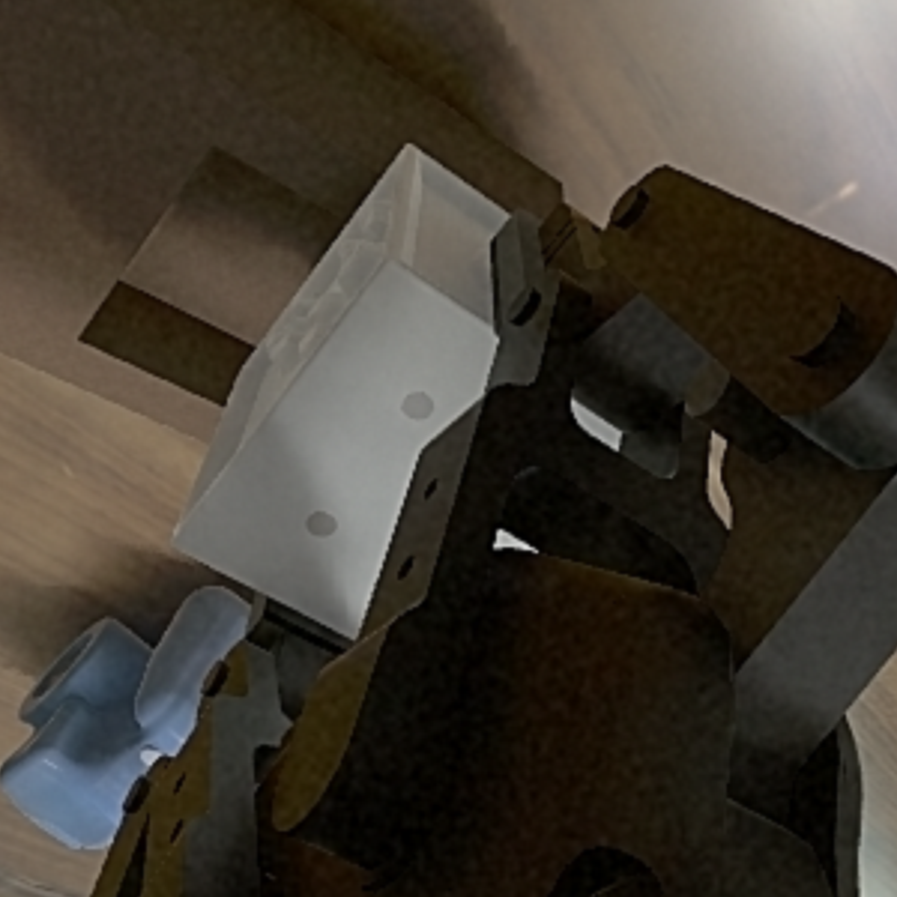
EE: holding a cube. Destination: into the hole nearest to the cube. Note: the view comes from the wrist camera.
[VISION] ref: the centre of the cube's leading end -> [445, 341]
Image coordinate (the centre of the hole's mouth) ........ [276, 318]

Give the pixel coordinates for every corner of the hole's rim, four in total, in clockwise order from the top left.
[212, 143], [476, 297], [325, 454], [76, 339]

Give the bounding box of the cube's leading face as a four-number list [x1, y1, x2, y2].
[239, 141, 649, 509]

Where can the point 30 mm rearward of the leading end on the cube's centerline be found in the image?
[442, 425]

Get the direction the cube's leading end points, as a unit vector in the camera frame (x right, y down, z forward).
[-0.09, -0.44, 0.89]

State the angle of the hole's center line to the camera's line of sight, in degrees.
42 degrees

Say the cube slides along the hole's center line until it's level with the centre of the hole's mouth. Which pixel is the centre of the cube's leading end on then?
[447, 301]

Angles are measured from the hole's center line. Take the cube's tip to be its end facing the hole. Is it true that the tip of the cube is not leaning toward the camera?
Yes

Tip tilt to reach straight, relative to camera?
15° toward the camera.

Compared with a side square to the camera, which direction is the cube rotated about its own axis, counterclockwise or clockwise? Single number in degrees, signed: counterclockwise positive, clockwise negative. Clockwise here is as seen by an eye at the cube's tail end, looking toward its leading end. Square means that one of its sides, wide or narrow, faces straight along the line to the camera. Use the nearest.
-33

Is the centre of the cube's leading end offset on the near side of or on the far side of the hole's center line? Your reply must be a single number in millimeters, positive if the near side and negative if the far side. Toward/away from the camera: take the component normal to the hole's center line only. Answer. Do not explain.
+10.2

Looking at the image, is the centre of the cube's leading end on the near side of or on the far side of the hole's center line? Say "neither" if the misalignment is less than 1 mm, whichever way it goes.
near side

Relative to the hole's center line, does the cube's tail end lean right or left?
left
